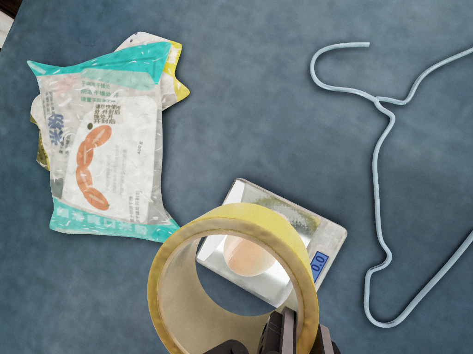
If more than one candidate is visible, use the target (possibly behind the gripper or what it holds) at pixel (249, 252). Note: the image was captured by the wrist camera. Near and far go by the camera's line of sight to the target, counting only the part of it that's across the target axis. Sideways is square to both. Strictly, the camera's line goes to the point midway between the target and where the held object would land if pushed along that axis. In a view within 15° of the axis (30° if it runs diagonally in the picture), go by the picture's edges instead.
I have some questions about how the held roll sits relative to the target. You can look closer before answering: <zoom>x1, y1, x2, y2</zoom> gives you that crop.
<zoom>110, 144, 320, 354</zoom>
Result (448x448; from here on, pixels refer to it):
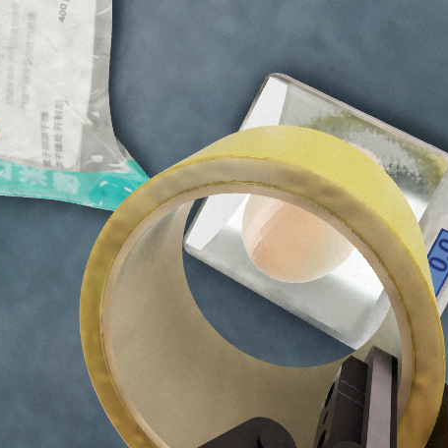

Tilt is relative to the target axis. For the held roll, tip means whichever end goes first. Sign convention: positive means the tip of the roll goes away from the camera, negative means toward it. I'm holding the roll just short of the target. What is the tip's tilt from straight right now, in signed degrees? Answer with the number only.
-5.6

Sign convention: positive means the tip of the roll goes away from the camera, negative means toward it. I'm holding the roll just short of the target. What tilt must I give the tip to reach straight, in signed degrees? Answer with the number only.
5.6

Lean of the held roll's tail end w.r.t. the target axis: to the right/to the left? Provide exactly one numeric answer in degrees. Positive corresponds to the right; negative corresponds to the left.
-0.5

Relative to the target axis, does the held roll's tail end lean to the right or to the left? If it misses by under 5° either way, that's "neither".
neither

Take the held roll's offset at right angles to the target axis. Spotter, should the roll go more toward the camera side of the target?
Yes

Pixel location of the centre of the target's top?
(298, 230)

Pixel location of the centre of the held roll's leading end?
(284, 260)

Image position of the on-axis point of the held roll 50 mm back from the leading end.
(248, 337)

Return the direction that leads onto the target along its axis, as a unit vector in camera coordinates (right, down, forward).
[0.18, 0.04, 0.98]

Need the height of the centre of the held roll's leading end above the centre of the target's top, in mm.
10.5 mm

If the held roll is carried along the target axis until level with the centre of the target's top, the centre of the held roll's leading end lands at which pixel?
(288, 251)

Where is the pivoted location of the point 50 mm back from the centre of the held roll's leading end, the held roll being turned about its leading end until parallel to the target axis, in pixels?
(256, 322)
